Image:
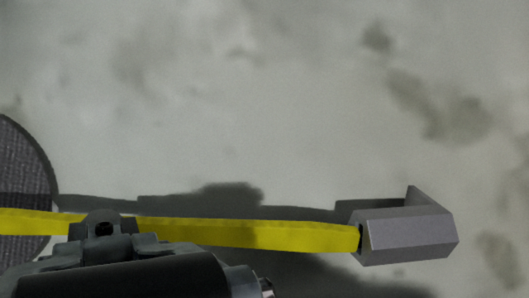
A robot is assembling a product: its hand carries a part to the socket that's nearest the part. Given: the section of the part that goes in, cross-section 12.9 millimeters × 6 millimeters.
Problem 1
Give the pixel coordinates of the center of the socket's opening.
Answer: (358, 237)
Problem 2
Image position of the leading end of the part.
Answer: (357, 239)
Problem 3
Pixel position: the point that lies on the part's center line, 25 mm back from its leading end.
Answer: (300, 236)
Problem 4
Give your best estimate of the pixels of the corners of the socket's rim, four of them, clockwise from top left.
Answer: (355, 219), (363, 225), (361, 256), (353, 249)
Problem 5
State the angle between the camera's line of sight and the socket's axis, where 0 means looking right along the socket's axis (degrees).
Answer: 64
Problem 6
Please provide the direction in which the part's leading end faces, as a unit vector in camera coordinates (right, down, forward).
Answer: [1.00, 0.07, 0.06]
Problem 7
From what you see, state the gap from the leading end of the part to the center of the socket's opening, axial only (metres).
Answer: 0.0021
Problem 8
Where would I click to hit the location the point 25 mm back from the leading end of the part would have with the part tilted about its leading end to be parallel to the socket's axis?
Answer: (302, 244)
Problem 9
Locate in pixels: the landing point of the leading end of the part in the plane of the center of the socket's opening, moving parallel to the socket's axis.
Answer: (361, 239)
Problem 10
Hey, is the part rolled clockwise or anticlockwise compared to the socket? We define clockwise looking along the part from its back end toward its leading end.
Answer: Clockwise
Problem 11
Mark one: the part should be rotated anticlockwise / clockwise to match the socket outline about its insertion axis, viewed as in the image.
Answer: anticlockwise
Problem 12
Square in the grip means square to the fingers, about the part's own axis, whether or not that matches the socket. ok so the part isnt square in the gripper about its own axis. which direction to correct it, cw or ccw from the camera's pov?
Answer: ccw
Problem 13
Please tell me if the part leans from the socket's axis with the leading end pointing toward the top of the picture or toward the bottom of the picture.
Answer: Down
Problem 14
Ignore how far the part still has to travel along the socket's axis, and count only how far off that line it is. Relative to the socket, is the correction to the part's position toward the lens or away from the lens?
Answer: Away from the lens
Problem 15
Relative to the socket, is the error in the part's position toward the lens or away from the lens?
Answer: Toward the lens
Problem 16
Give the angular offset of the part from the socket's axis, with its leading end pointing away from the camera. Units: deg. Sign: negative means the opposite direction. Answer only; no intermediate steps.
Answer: -8
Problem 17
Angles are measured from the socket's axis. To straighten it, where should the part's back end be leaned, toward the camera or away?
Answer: It should be leaned toward the camera.
